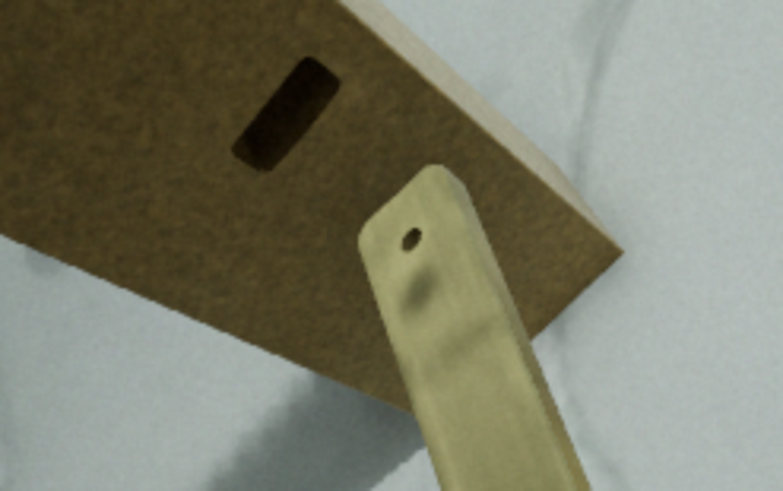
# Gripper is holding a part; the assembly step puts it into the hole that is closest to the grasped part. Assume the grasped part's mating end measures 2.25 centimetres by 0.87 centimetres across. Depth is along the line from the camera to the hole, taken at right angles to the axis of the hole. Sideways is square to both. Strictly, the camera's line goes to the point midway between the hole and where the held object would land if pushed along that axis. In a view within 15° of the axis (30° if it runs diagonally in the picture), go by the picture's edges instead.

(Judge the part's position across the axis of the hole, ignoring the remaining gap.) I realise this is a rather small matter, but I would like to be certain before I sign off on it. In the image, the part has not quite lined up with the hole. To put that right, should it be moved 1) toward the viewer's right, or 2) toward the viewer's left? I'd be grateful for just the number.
2
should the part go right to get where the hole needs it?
no
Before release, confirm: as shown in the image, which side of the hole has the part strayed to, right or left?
Right
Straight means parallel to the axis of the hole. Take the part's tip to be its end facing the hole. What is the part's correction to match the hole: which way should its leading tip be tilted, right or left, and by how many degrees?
Left, 7.9 degrees
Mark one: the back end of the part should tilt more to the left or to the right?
right
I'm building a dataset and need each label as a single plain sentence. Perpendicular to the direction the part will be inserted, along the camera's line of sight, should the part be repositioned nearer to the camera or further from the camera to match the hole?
It should be repositioned nearer to the camera.
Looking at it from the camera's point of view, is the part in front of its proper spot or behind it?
behind
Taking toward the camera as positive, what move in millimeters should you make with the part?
8 mm
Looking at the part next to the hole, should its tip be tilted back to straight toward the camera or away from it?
Its tip should be tilted back toward the camera.
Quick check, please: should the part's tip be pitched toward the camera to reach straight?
Yes
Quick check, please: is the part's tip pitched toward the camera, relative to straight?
No
